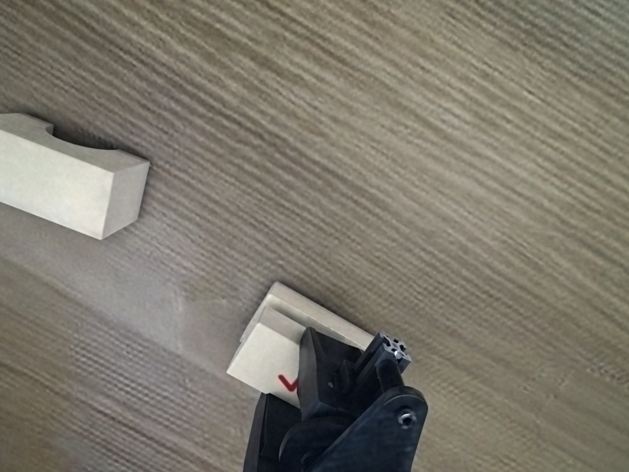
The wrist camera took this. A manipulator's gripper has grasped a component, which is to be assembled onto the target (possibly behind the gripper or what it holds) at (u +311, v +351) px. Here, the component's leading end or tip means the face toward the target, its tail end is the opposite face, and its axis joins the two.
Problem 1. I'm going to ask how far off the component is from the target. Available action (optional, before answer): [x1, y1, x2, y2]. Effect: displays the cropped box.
[190, 220, 440, 470]
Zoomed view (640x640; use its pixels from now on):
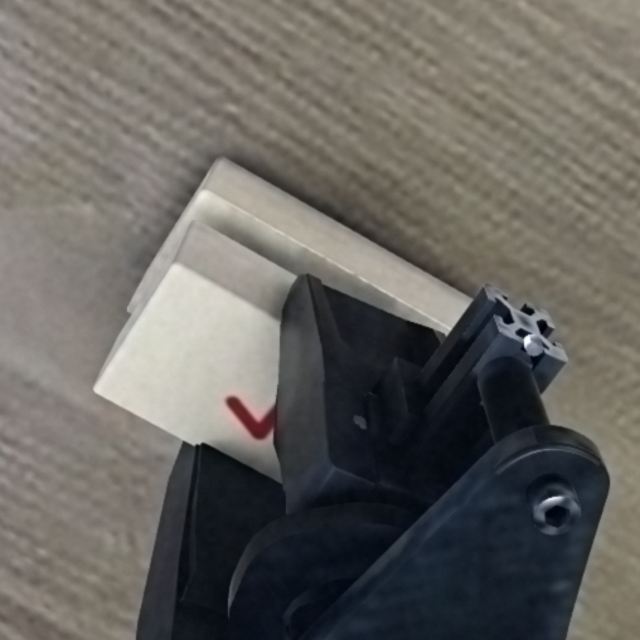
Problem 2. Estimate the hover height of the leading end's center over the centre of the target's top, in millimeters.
4.3 mm
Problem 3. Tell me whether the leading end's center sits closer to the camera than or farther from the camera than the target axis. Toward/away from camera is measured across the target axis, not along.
farther
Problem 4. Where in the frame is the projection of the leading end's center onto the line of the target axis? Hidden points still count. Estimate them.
[307, 349]
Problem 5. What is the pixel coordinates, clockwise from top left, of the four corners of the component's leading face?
[192, 215], [496, 387], [406, 499], [116, 339]
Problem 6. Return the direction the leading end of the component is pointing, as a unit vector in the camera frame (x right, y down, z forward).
[0.11, -0.33, 0.94]
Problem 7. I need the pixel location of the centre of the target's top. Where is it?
[310, 335]
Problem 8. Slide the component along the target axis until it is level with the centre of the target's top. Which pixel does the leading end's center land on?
[306, 348]
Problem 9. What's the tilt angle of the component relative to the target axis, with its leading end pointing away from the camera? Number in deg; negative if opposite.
-1
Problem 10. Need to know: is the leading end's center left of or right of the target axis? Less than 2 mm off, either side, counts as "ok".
ok
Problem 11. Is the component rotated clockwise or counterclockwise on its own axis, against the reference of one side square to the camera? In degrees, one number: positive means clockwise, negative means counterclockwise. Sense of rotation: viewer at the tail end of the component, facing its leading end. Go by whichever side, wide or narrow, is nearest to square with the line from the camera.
20
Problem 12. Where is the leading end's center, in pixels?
[303, 362]
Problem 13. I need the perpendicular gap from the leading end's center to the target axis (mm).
2.9 mm
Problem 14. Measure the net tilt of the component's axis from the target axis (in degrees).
1°
